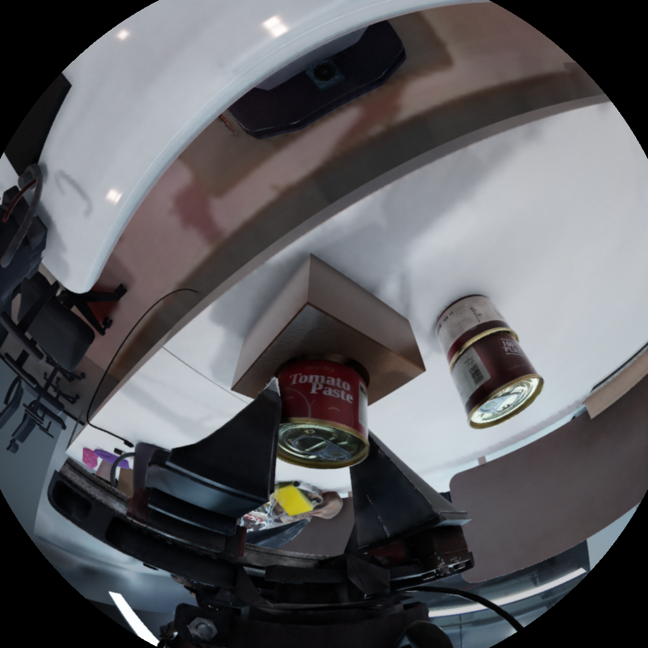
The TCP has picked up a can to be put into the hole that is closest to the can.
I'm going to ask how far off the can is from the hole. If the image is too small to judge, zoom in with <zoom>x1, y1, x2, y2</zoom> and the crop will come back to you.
<zoom>220, 310, 410, 500</zoom>
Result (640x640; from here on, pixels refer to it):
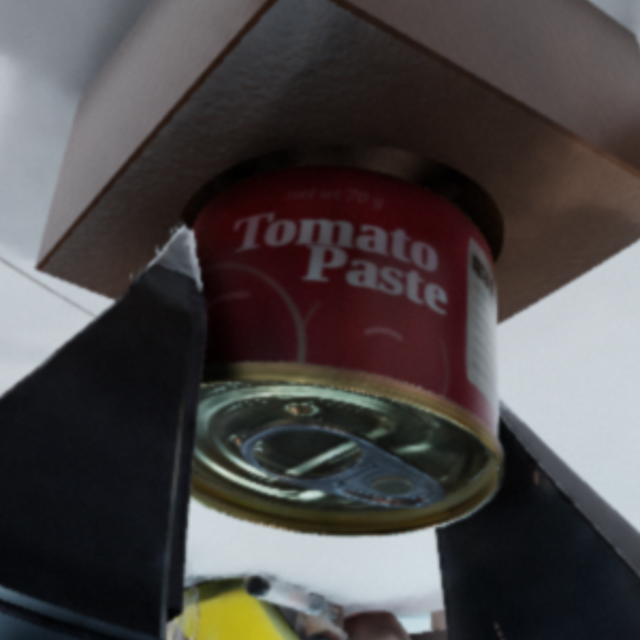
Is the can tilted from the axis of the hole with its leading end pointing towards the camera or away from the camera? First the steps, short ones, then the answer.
If it were straight, the can would be seen about 58° from end-on
It's seen about 52° from end-on
Its rear end leans 58 - 52 = 6° towards the camera, so its leading end points away from the camera
Answer: Away
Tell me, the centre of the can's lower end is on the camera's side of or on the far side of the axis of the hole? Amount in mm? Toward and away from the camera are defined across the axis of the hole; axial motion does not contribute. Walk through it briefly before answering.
Leading end at [340, 268], hole at [341, 249]
Gap along the axis ≈ 4.0 mm
Pushed straight in, it lands at [340, 248]
Its miss has a component of 0.7 px towards the camera
Scale that way ≈ 3.15 px/mm
Offset = 0.7 / 3.15 = 0.2 mm
Answer: 0.2 mm to the camera's side
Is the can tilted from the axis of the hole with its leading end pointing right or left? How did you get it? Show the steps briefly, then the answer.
Leading end at [340, 268]
30 mm back along its center line: [319, 423]
If it were straight, that would be at [341, 432]
The difference has a component of 21.6 px left
At about 6.7 px/mm, that's 21.6 / 6.7 = 3.2 mm
Its rear end leans asin(3.2 / 30) = 6° that way, so its leading end points right
Answer: Right
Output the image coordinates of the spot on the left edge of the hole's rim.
[179, 248]
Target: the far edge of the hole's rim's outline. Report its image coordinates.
[341, 326]
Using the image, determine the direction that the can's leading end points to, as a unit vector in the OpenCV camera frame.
[0.09, -0.60, 0.79]
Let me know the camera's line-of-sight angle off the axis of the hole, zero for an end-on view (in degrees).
57
